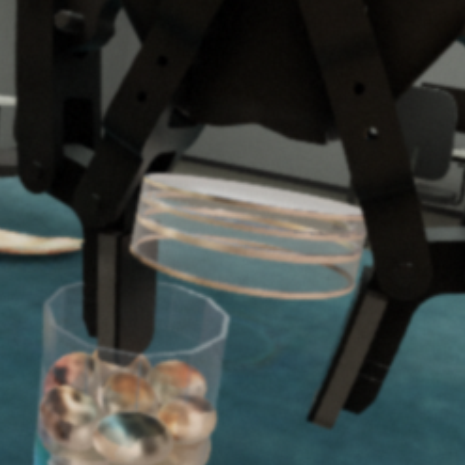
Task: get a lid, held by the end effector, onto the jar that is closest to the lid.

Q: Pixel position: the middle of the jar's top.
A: (137, 311)

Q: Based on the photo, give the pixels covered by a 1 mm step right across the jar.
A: 3.8

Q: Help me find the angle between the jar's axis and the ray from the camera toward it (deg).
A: 66

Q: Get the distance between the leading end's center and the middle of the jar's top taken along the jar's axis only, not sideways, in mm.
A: 17.9

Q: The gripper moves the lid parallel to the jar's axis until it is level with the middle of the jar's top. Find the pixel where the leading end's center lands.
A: (232, 330)

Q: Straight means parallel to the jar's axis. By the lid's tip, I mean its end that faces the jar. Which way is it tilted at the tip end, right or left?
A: left

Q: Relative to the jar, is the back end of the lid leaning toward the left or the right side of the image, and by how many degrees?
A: Toward the right side, 2 degrees

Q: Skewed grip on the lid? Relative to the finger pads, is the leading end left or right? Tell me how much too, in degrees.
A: 1° right

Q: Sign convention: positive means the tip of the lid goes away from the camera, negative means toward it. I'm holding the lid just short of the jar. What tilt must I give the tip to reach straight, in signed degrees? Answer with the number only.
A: 6

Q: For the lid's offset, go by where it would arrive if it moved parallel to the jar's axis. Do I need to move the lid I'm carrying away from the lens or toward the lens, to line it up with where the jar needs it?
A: I need to move it away from the lens.
